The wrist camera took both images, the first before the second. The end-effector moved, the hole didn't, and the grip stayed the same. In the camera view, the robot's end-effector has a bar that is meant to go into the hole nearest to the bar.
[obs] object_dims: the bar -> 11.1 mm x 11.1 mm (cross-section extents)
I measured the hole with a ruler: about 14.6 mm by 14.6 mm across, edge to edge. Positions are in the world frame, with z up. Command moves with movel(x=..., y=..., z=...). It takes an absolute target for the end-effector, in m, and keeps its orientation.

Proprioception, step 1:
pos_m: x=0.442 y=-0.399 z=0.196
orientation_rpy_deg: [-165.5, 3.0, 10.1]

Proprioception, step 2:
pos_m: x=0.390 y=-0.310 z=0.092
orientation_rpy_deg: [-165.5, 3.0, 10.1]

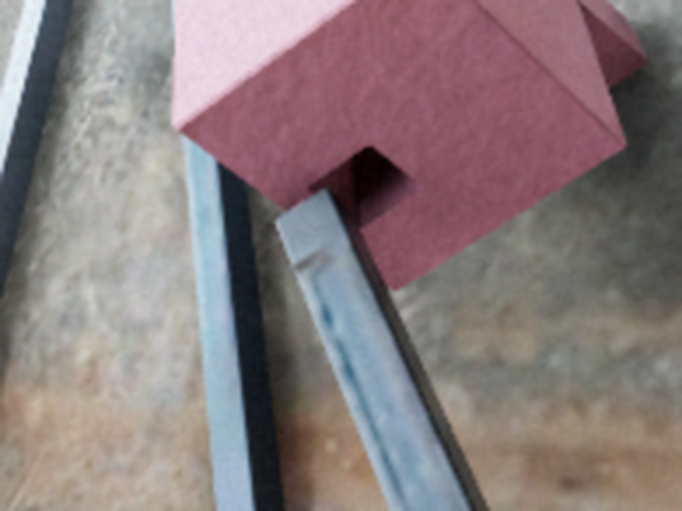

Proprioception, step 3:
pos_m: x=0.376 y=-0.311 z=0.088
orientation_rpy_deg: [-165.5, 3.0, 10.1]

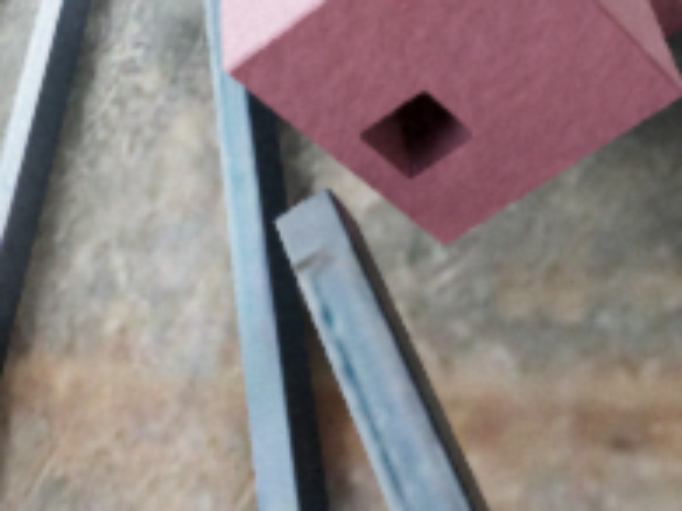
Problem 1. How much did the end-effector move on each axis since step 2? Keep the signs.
x=-0.014 y=-0.001 z=-0.004
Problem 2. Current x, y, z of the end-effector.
x=0.376 y=-0.311 z=0.088
